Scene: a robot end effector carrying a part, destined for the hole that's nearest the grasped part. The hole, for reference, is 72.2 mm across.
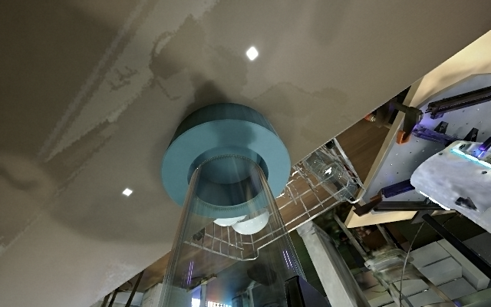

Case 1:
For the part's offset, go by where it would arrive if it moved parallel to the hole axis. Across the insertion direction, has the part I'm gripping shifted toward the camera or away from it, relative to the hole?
It has shifted away from the camera.
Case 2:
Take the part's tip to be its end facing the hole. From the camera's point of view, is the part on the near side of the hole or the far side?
The far side.
